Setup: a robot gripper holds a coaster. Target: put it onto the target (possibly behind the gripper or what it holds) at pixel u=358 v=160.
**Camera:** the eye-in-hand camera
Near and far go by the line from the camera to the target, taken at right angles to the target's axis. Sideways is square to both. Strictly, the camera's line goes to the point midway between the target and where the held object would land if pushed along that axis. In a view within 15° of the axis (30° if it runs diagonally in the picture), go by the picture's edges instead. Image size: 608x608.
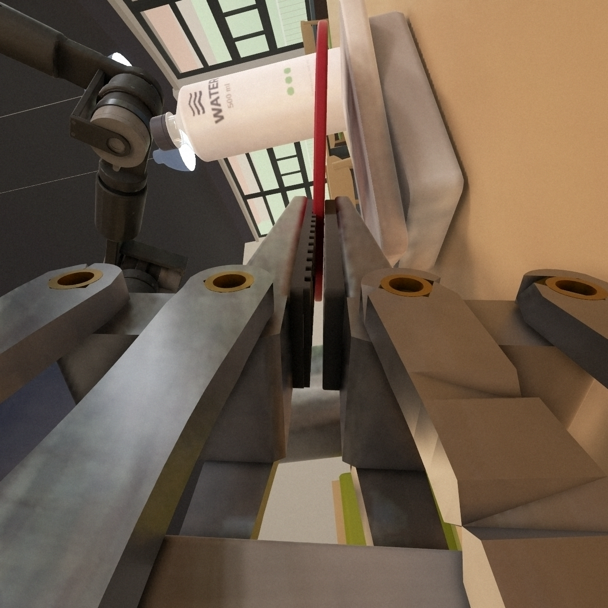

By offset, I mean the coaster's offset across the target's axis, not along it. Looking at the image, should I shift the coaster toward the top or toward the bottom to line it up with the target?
Shift it toward the top of the image.
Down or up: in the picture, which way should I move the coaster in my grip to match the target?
up
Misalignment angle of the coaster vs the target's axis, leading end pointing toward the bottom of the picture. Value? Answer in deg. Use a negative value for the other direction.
11
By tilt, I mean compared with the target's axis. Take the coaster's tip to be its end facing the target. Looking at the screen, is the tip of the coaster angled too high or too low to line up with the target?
Too low
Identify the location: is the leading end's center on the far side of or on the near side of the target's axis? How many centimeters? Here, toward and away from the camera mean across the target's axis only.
Unclear from this view: somewhere between 3.40 cm to the near side and 1.60 cm to the near side. A closer look or another angle would help.
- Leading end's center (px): [324, 178]
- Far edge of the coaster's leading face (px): [324, 177]
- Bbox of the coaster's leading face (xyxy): [322, 20, 328, 300]
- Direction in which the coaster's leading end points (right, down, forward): [1.00, 0.02, -0.05]
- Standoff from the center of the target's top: 1.51 cm
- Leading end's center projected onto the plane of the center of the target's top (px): [364, 170]
